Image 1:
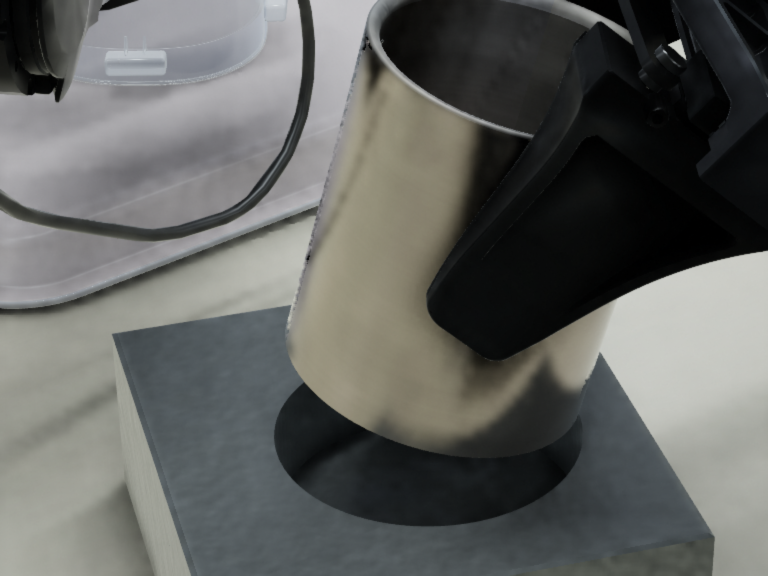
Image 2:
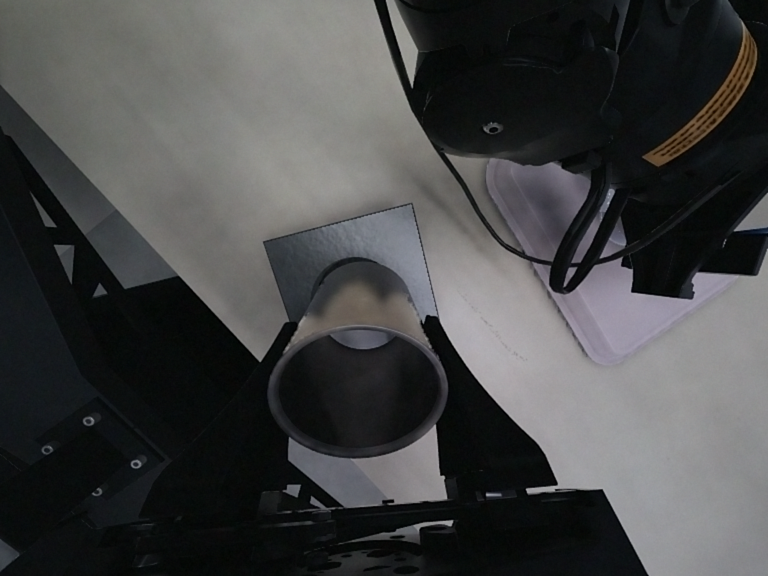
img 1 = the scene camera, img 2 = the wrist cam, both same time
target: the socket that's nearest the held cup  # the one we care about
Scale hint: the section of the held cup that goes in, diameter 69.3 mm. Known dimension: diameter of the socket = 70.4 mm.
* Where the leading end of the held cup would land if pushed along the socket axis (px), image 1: (434, 414)

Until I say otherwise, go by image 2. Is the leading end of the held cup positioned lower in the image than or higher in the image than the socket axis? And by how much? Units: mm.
1.5 mm lower

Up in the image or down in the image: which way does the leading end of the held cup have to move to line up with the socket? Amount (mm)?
1.5 mm up

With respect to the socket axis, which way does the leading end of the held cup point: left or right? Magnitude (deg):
0 deg
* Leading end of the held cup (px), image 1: (434, 363)
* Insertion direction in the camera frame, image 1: [0.02, 0.84, 0.54]
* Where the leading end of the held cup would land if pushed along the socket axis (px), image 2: (364, 304)
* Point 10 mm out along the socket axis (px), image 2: (355, 304)

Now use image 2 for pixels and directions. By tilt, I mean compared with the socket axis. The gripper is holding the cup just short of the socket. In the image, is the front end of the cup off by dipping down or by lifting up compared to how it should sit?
up
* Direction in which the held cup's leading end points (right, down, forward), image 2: [-0.06, -0.38, 0.92]
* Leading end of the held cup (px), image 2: (364, 308)
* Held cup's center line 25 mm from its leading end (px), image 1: (461, 272)
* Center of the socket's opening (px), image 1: (428, 430)
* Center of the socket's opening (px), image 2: (356, 302)
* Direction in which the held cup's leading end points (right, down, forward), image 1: [-0.24, 0.82, 0.52]
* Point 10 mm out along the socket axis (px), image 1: (428, 394)
